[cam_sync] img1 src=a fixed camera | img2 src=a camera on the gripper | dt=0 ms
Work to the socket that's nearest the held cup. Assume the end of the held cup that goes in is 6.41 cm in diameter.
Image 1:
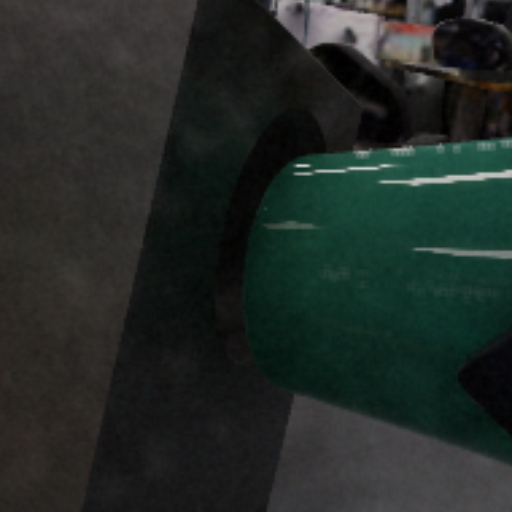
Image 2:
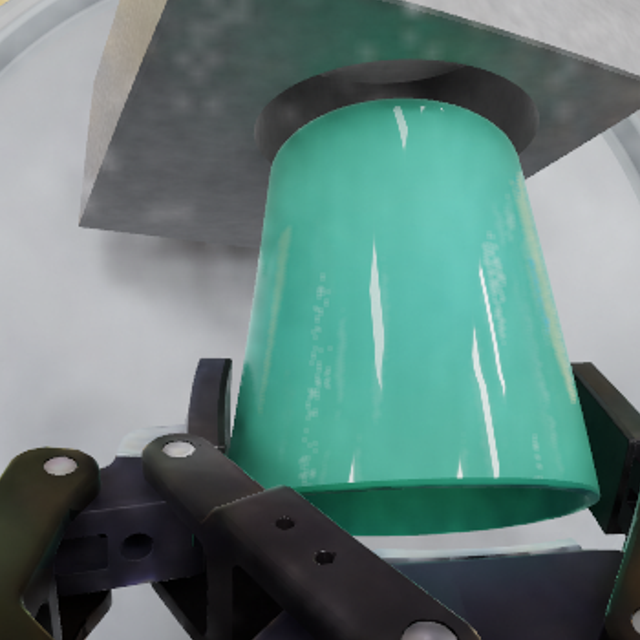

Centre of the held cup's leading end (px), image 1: (290, 268)
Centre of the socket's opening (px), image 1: (278, 238)
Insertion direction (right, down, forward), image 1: [-0.85, -0.22, 0.48]
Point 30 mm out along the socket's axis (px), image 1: (397, 266)
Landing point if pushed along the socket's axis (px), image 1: (277, 264)
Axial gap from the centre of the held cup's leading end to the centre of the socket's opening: 3.5 mm
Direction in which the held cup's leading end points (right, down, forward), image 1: [-0.84, -0.10, 0.54]
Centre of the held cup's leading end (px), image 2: (396, 163)
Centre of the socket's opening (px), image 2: (397, 135)
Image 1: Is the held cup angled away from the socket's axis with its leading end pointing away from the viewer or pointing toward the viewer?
Away
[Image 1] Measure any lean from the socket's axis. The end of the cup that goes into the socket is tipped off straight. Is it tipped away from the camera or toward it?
away
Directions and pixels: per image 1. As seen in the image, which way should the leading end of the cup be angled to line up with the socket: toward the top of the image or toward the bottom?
top
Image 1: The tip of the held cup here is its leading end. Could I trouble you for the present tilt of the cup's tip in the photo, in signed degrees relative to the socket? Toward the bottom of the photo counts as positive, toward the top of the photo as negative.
+6°
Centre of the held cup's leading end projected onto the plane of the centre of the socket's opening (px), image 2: (395, 149)
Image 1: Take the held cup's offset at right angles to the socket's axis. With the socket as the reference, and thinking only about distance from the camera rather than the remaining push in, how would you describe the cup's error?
Further from the camera than the target
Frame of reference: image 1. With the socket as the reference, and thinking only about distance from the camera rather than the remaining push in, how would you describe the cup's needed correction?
Closer to the camera
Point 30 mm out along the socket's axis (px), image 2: (404, 260)
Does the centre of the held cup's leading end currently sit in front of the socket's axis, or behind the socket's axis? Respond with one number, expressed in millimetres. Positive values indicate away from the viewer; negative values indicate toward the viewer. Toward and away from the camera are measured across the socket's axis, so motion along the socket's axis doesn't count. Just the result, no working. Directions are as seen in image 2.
+7.4
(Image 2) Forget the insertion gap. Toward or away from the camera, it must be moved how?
Toward the camera
